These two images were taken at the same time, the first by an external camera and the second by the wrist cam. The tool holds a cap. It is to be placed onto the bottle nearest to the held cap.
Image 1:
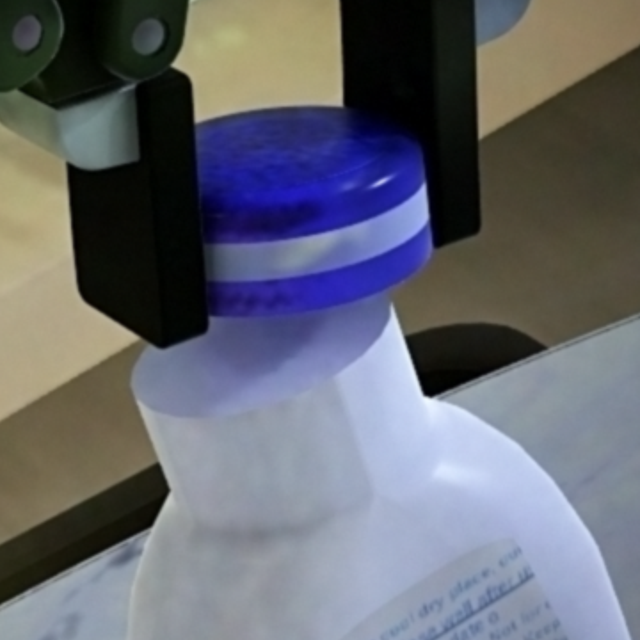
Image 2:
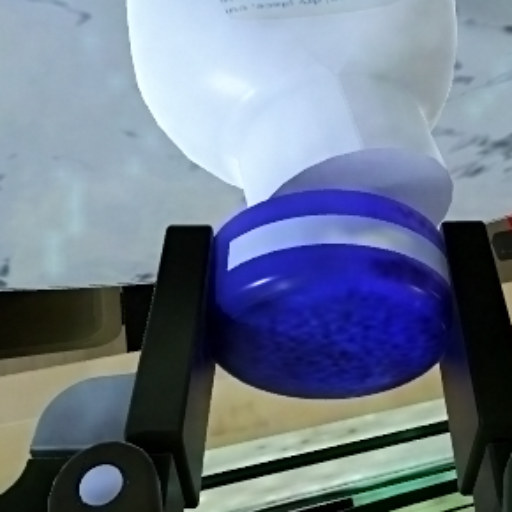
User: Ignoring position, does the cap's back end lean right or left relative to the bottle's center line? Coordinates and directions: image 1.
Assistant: Right
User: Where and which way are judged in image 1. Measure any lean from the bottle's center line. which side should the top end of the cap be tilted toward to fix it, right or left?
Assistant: left
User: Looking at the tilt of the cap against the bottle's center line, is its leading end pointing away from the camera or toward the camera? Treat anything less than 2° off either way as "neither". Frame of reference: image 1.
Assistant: Toward
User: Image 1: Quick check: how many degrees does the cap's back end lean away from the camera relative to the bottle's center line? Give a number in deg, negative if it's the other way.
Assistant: 5
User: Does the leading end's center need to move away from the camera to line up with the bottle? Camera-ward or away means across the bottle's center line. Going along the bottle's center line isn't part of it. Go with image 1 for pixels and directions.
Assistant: No
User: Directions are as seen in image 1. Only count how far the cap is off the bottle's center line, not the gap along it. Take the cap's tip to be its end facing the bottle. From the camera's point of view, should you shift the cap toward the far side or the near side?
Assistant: The near side
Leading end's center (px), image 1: (282, 263)
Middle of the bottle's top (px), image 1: (259, 342)
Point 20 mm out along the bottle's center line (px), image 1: (212, 213)
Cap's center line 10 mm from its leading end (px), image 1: (274, 192)
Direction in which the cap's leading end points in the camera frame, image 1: [0.13, 0.93, 0.36]
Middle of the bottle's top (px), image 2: (356, 218)
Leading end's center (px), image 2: (328, 264)
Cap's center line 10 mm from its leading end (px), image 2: (329, 315)
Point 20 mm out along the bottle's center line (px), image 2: (388, 315)
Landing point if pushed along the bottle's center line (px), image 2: (317, 225)
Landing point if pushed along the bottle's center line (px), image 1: (301, 316)
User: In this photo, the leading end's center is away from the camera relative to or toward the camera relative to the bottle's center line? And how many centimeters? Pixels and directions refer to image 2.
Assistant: 0.15 cm toward
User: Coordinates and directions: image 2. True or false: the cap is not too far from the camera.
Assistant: True
